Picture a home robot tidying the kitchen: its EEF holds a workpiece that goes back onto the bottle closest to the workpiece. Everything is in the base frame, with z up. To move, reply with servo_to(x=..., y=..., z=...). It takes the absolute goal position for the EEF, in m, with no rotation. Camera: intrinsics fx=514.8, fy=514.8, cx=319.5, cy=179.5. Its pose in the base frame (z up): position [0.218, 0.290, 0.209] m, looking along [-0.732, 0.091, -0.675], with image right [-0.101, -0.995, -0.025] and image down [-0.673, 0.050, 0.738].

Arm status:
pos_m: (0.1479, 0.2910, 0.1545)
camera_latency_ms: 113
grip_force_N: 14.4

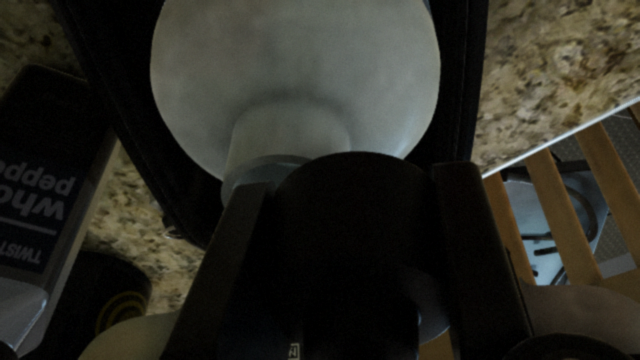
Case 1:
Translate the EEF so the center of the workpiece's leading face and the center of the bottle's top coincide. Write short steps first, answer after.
Now at (0.1479, 0.2910, 0.1545)
Move by (-0.0055, 0.0132, -0.0073)
x: 0.1479 - 0.0055 = 0.1424
y: 0.2910 + 0.0132 = 0.3042
z: 0.1545 - 0.0073 = 0.1472
So: servo_to(x=0.1424, y=0.3042, z=0.1472)
